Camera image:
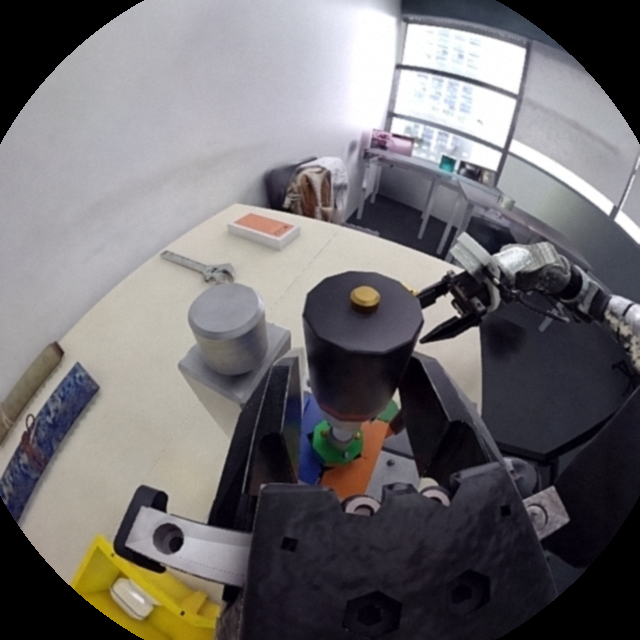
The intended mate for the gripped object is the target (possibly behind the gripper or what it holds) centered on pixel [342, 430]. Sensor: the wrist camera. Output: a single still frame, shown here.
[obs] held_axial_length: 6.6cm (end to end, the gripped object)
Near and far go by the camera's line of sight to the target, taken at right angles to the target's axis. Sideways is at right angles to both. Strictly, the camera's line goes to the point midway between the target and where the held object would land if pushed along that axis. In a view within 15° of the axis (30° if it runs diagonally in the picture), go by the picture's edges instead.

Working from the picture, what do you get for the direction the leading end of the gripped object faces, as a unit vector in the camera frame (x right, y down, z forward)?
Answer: [0.03, 0.70, 0.72]

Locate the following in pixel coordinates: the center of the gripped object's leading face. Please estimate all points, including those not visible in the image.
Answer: [350, 402]

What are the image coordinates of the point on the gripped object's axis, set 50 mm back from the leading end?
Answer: [360, 332]

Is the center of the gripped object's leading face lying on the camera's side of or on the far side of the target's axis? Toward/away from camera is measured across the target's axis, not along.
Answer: far side

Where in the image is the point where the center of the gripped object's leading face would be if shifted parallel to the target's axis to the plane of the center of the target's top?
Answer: [342, 419]

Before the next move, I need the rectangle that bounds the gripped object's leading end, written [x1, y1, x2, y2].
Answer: [318, 375, 381, 431]

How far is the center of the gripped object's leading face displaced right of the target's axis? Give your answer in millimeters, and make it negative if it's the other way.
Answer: -3.4

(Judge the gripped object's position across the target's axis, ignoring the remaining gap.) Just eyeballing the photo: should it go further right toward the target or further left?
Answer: It should go further right.

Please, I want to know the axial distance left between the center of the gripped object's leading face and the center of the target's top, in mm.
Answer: 23.4 mm

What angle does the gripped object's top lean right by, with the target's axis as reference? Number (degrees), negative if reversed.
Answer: -7

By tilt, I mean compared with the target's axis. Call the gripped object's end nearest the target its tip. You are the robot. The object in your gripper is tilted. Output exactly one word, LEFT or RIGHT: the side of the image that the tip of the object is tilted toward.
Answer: RIGHT

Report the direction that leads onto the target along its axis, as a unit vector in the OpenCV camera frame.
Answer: [-0.09, 0.68, 0.73]

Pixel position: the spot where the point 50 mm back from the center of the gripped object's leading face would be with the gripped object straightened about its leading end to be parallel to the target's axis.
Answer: [379, 335]
